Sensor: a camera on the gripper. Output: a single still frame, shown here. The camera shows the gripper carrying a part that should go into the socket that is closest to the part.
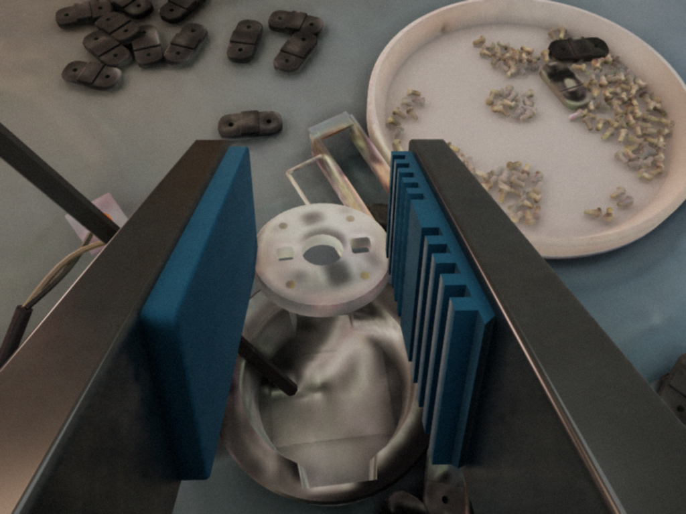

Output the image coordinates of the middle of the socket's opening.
(328, 372)

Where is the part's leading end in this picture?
(322, 259)

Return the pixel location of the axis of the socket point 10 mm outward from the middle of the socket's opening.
(327, 359)

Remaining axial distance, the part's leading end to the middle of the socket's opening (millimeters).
Unclear from nearly end-on: about 15 to 27 mm. A look from the side would help.

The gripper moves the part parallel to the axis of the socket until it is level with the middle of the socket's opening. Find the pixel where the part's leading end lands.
(325, 307)

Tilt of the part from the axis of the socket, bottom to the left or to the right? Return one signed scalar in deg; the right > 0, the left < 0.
-2.1

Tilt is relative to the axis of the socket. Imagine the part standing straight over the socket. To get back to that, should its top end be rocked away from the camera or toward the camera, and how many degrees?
Toward the camera, 14.1 degrees.

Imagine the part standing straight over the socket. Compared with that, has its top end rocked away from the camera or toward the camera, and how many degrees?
Away from the camera, 14.1 degrees.

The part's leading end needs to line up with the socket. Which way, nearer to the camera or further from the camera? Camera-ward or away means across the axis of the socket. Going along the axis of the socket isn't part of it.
nearer

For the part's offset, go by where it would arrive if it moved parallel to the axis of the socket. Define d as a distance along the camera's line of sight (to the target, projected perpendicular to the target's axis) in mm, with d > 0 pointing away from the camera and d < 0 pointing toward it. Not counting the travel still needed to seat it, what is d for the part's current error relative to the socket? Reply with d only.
14.9

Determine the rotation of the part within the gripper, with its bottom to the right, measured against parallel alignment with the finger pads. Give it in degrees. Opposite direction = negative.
0.1
